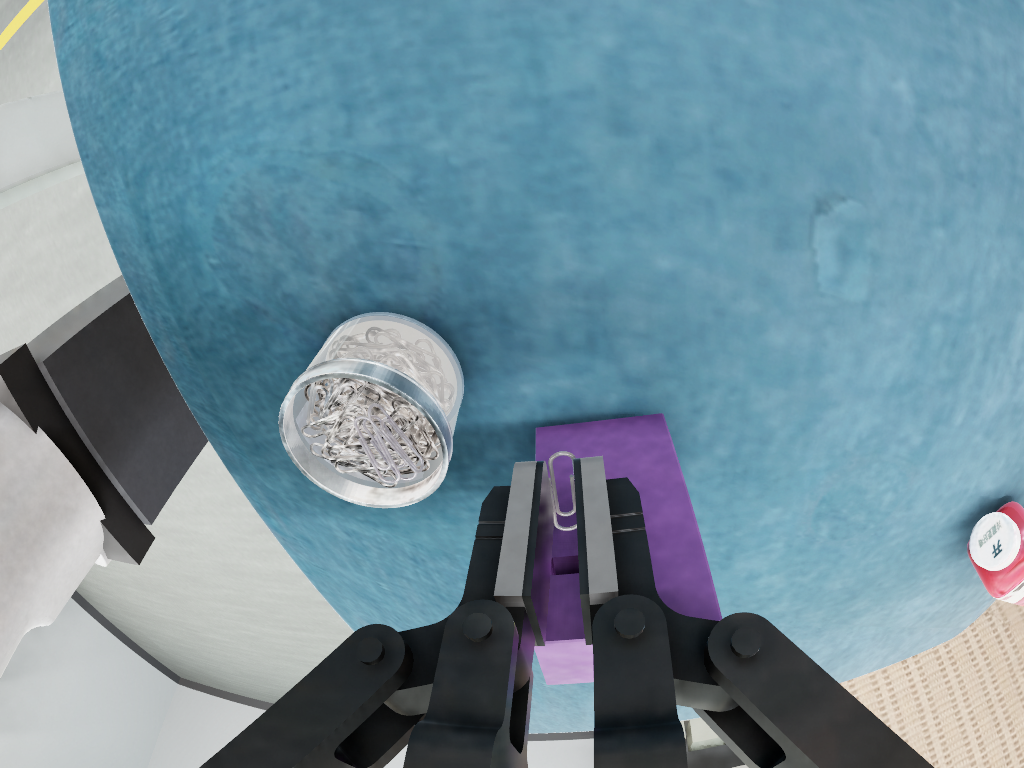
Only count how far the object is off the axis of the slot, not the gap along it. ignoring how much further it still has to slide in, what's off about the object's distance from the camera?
it's too far

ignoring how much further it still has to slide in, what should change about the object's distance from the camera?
make it closer

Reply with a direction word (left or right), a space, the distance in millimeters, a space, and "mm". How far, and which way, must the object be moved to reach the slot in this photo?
left 1 mm
